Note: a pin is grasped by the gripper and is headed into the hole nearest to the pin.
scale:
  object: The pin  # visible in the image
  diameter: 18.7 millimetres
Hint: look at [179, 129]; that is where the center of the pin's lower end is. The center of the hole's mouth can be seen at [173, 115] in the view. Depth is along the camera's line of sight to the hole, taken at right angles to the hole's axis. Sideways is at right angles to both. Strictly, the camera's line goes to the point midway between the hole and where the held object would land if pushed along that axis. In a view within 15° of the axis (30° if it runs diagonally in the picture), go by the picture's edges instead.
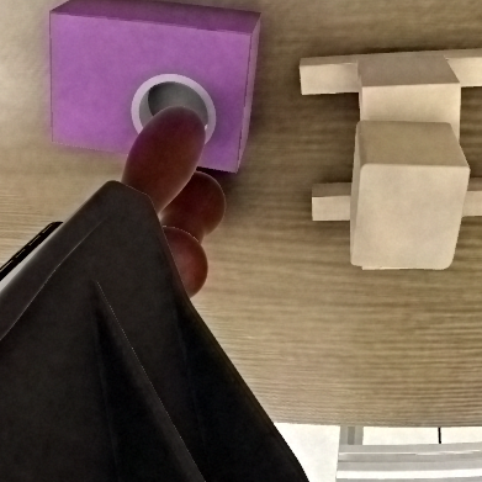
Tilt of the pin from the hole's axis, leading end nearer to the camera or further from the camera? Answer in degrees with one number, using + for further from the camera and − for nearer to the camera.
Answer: 0
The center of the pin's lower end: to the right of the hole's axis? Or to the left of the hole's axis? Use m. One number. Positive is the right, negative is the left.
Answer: 0.004
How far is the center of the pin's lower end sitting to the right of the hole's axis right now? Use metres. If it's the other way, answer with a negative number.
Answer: 0.004
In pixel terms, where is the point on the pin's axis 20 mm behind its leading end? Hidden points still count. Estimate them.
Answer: [163, 158]
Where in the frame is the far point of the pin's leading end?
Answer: [167, 150]
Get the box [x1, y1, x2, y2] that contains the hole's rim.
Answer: [138, 81, 208, 147]
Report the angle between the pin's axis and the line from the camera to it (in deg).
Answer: 27 deg
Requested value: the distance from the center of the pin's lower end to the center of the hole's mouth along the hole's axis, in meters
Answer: 0.009 m
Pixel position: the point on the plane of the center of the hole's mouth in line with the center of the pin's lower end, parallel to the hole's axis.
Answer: [185, 119]
